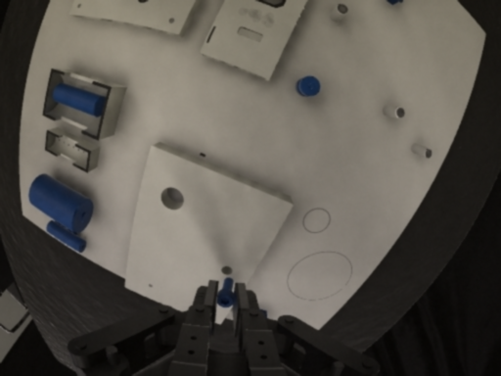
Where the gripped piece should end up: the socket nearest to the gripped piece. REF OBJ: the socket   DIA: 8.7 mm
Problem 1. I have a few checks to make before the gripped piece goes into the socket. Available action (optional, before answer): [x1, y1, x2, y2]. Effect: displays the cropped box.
[190, 240, 290, 340]
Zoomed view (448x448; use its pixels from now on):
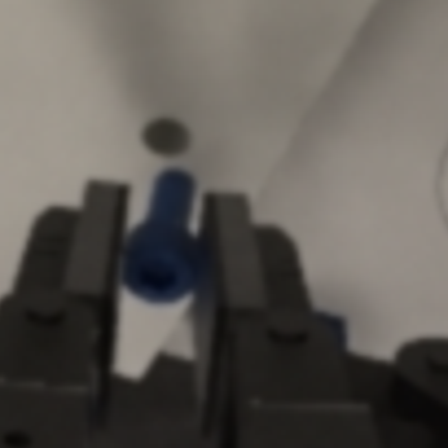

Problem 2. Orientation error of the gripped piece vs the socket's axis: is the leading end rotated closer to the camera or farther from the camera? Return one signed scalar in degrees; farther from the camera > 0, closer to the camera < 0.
11

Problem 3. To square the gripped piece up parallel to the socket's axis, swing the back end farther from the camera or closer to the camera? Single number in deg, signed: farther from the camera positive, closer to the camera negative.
11

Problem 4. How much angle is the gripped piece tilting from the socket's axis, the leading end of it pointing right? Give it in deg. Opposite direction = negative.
2

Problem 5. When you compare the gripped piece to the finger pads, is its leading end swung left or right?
right

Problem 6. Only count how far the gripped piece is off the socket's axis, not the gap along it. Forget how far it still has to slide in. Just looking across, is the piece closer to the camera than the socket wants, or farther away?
farther away
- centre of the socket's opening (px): [166, 138]
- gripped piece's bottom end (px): [175, 185]
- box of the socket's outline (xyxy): [142, 120, 191, 156]
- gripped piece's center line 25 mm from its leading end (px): [158, 269]
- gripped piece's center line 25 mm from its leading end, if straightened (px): [160, 289]
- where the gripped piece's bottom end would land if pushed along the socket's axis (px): [178, 165]
